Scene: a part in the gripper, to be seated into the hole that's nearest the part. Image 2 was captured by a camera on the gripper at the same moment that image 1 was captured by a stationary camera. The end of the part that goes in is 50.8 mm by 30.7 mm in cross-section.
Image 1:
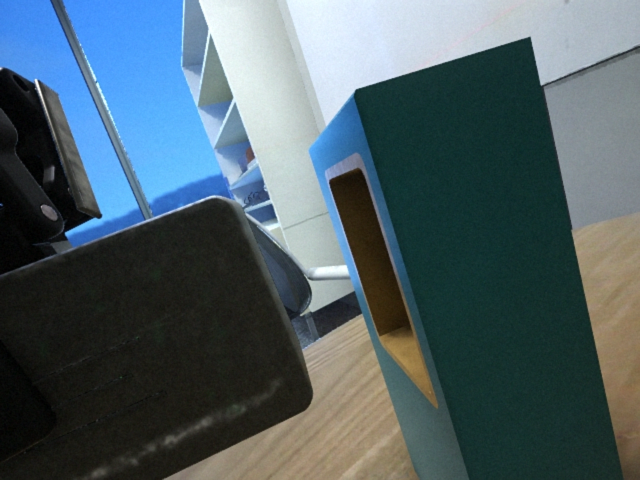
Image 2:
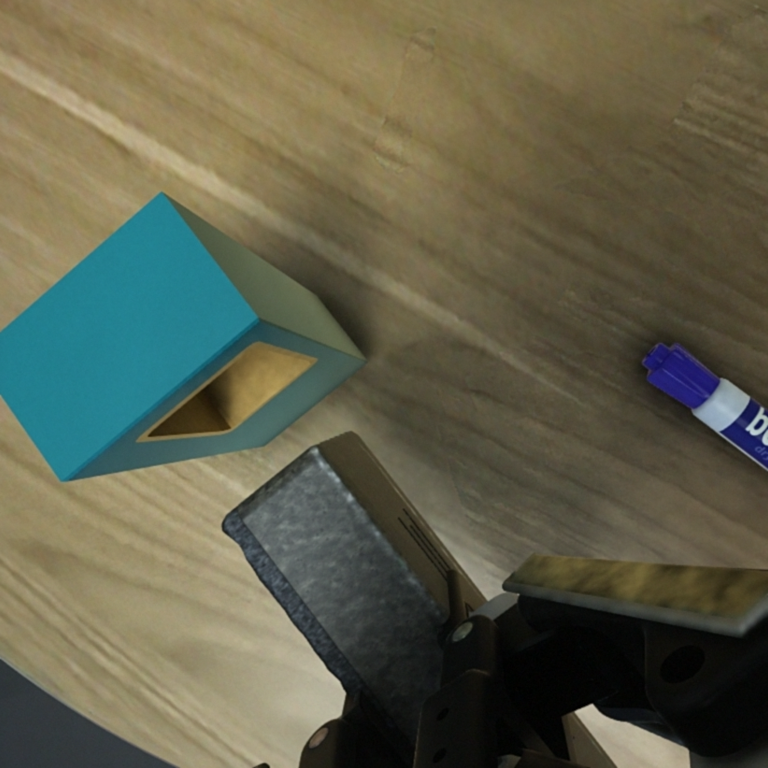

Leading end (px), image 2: (292, 468)
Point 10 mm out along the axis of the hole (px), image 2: (261, 423)
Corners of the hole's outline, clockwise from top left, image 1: (327, 180), (361, 166), (433, 398), (379, 337)
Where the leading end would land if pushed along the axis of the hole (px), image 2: (235, 391)
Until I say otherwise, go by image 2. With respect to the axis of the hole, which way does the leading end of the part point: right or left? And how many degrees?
0.7° left
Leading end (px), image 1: (273, 287)
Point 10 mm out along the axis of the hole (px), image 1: (338, 286)
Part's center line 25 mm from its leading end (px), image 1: (177, 328)
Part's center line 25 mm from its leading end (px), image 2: (351, 544)
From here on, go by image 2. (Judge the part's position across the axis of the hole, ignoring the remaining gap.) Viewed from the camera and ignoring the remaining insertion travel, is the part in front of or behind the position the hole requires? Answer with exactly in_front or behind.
in_front
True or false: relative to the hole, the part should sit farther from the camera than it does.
True
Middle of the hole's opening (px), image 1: (372, 272)
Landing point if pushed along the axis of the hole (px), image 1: (367, 252)
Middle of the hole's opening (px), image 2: (239, 395)
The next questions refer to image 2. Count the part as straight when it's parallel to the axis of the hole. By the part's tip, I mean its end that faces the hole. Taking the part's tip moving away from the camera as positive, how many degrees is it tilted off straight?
-2.2°
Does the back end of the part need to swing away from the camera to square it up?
No
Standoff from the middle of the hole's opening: 25.9 mm
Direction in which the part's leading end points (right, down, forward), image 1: [0.92, -0.38, 0.13]
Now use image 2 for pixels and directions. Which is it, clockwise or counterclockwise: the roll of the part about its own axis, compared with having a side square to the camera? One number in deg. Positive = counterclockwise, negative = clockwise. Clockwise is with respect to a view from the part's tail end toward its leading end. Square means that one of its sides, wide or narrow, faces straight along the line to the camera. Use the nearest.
16.5
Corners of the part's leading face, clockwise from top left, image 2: (215, 521), (313, 442), (352, 427), (277, 487)
